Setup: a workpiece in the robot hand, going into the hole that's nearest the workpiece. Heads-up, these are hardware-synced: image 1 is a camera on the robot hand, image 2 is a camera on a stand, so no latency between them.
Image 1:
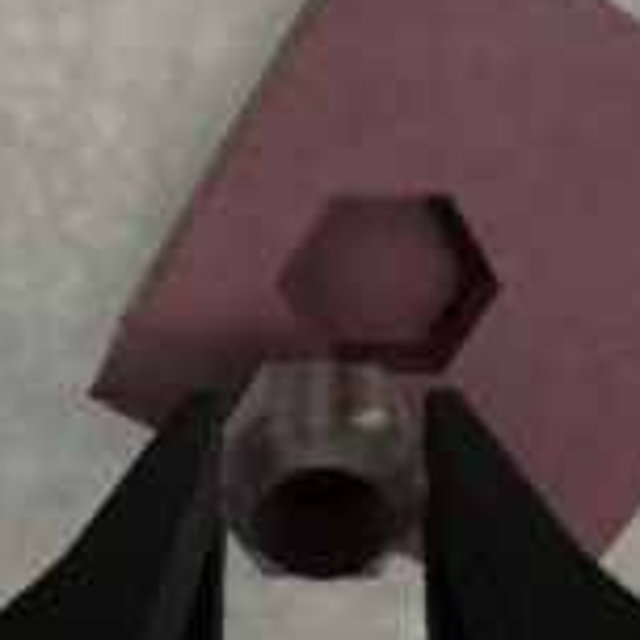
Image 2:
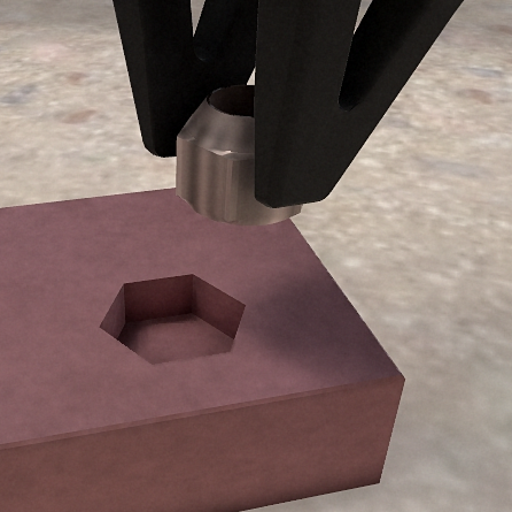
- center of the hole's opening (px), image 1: (388, 286)
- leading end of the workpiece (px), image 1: (321, 439)
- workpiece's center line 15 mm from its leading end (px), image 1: (321, 522)
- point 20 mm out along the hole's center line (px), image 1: (398, 357)
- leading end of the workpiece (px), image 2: (243, 196)
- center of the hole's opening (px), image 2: (173, 315)
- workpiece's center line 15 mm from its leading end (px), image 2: (250, 103)
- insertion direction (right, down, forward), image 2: [0.00, 0.78, 0.62]
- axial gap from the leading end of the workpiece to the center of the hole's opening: 23.8 mm
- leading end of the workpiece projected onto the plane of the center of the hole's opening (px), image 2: (235, 317)
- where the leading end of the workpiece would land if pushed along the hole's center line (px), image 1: (322, 344)
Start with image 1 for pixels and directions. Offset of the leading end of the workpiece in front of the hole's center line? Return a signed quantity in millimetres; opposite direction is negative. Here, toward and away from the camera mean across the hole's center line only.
-7.0
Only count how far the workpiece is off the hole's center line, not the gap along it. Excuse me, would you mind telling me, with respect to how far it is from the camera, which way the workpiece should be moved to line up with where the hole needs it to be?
Nearer the camera
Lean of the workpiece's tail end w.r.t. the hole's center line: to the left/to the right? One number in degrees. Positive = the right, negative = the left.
0
